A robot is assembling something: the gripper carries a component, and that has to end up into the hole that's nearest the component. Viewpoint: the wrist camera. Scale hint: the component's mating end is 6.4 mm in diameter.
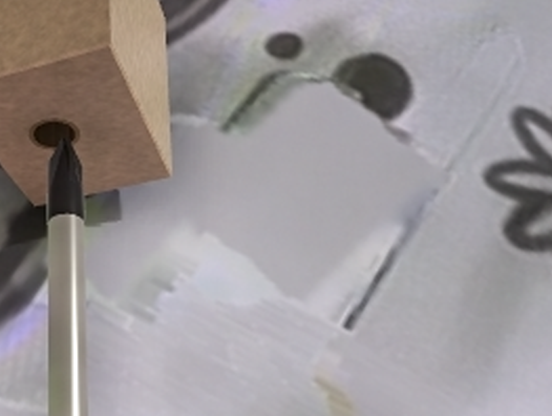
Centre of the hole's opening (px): (54, 134)
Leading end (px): (65, 140)
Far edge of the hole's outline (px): (54, 147)
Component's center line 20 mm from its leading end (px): (66, 239)
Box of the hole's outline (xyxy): [33, 121, 75, 147]
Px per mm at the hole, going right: 5.3
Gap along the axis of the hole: 7.4 mm
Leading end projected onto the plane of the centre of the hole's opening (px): (64, 104)
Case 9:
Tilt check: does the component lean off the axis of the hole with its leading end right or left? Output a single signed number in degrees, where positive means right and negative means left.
-0.2
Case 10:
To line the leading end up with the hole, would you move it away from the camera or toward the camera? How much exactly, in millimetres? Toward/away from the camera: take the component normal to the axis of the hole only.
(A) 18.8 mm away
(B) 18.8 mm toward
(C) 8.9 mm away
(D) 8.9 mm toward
C
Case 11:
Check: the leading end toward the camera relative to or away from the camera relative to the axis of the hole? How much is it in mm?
Toward, 8.9 mm
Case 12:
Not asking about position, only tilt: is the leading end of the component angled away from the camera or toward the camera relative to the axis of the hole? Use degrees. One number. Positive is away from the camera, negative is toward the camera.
3.2
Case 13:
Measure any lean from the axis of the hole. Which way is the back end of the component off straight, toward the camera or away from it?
Toward the camera, by 3.2°.
